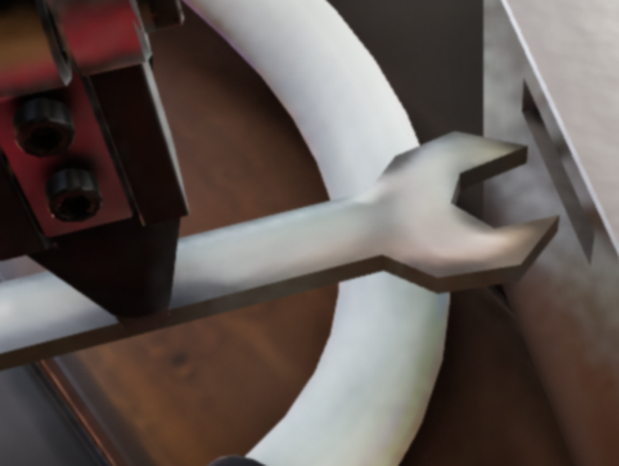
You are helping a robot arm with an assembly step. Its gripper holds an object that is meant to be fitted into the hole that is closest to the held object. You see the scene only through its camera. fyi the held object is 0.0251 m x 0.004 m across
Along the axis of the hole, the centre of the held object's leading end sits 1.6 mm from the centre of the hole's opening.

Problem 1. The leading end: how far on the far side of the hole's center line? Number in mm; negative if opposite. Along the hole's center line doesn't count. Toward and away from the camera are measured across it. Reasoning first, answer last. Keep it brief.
Leading end at (544, 189), hole at (556, 169)
Gap along the axis ≈ 1.6 mm
Pushed straight in, it lands at (554, 186)
Its miss has a component of 5.7 px farther from the camera
Scale that way ≈ 1.71 px/mm
Offset = 5.7 / 1.71 = 3.3 mm
=> 3.3

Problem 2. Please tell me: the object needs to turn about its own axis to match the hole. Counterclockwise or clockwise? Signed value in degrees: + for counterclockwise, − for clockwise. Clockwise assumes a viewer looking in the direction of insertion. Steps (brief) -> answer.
Across its leading end, its midline runs from (527, 150) to (561, 230)
Matched to the hole, that would run from (527, 149) to (561, 230)
So it's rolled about 1° counterclockwise
=> -1

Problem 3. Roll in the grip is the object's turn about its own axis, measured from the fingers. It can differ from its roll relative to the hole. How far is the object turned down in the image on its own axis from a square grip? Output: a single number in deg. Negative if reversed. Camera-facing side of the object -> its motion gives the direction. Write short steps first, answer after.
Across its leading end, its midline runs from (527, 150) to (561, 230)
Square in the fingers, that would run from (527, 150) to (561, 229)
So it's rolled about 0°
=> 0

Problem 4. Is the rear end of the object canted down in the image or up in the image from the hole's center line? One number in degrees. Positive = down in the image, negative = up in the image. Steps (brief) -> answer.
Leading end at (544, 189)
50 mm back along its center line: (199, 273)
If it were straight, that would be at (201, 281)
The difference has a component of 7.8 px up in the image
At about 7.3 px/mm, that's 7.8 / 7.3 = 1.1 mm
Its rear end leans asin(1.1 / 50) = 1° that way, so its leading end points down in the image
=> -1

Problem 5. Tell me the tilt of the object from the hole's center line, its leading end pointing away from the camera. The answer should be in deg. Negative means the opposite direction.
1
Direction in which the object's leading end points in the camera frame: [0.96, -0.25, 0.15]
